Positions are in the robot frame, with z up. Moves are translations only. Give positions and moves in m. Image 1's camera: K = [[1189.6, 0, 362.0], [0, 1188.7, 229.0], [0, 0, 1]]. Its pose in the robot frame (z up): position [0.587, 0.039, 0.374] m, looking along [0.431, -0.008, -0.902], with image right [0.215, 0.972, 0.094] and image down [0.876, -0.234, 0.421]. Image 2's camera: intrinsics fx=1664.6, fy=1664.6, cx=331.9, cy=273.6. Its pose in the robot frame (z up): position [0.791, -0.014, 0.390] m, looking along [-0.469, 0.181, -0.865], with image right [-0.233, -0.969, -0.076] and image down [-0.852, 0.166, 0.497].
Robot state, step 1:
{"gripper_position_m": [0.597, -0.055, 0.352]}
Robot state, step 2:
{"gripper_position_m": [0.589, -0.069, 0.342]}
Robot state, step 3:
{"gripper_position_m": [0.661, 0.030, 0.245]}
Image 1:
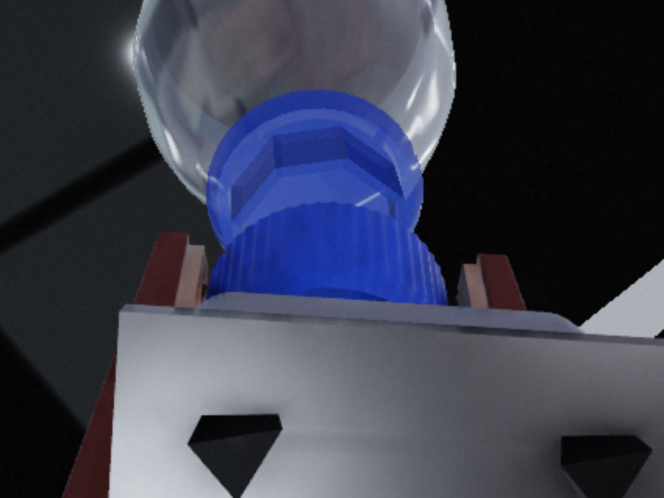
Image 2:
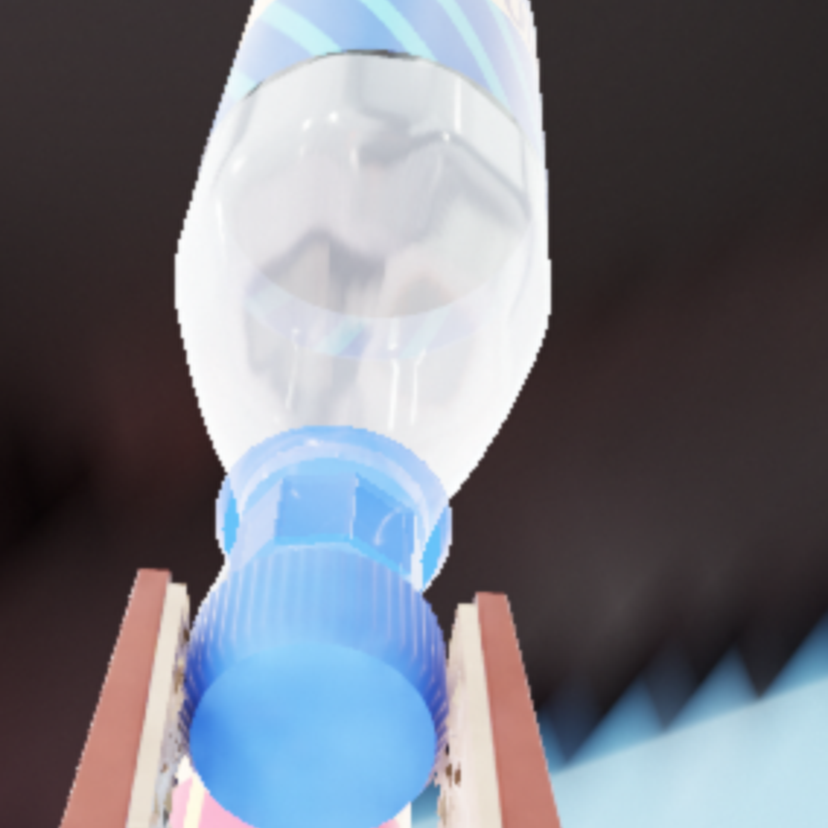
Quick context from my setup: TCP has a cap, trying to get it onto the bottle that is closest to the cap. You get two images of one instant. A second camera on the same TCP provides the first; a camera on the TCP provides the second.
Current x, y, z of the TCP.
[0.661, 0.030, 0.245]

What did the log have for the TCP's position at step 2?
[0.589, -0.069, 0.342]

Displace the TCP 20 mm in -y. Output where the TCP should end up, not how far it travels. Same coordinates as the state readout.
[0.661, 0.010, 0.245]

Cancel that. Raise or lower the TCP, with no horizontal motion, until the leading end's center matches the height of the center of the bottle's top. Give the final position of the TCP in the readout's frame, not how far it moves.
[0.661, 0.030, 0.233]
